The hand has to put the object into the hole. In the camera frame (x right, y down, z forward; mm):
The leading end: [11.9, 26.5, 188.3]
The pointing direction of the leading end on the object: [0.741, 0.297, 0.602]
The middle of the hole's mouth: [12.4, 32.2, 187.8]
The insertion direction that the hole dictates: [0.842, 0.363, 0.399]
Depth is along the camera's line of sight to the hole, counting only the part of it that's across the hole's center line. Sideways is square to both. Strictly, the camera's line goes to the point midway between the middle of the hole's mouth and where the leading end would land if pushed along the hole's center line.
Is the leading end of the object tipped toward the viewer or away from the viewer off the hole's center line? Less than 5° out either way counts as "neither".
away
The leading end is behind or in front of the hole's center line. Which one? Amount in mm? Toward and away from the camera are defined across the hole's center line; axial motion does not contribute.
behind, 0.9 mm
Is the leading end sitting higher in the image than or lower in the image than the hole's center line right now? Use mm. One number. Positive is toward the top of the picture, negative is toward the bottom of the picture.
5.2
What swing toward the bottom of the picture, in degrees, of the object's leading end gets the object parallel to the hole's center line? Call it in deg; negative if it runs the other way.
3
